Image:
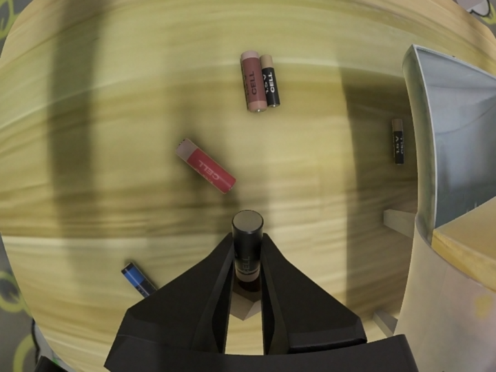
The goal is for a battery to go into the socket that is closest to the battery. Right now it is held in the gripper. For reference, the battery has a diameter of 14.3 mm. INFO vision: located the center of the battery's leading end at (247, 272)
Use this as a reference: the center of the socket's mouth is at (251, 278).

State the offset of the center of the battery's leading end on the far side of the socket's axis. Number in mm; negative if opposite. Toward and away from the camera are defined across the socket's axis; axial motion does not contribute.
1.9
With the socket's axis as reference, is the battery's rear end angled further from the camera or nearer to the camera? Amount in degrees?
nearer, 7.6°
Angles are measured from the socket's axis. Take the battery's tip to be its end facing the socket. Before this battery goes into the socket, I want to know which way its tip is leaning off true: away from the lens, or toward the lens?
Away from the lens
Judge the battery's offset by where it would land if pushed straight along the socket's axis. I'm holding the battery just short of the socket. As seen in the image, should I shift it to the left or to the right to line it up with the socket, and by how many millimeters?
To the right, 3.8 mm
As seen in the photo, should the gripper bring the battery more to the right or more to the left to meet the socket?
It should bring it more to the right.
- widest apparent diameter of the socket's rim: 32 px
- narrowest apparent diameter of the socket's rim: 26 px
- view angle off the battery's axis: 27.5°
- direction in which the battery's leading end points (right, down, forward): [0.00, 0.77, 0.64]
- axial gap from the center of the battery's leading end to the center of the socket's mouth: 0.8 mm
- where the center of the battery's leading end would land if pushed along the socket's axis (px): (247, 273)
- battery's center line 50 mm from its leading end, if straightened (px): (269, 217)
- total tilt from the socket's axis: 12.2°
